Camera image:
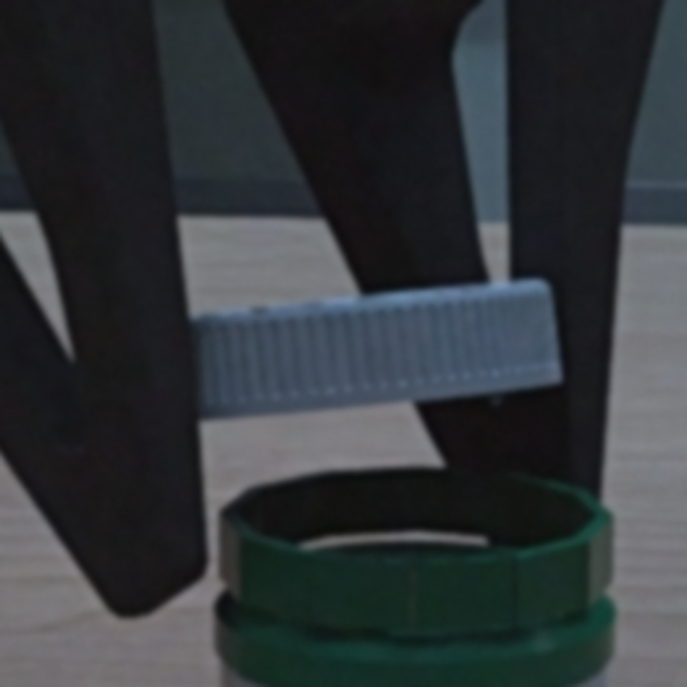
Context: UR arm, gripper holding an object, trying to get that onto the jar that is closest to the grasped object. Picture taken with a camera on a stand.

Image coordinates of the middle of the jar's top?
(415, 511)
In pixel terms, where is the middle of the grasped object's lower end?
(337, 403)
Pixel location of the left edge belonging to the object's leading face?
(113, 425)
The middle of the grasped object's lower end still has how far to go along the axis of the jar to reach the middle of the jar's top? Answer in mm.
7.4 mm
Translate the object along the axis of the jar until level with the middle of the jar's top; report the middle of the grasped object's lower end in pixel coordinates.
(337, 482)
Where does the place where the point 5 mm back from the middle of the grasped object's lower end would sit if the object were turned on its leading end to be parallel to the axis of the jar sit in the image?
(337, 349)
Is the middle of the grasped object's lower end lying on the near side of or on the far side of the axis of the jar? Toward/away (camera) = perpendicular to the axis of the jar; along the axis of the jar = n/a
Far side
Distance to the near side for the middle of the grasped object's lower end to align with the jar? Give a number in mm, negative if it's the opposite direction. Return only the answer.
10.7
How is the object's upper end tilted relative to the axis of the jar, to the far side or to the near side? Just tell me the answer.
Far side
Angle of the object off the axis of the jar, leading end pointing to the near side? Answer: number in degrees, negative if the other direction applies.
12
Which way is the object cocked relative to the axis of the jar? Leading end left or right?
Right
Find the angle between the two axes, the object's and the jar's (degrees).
13
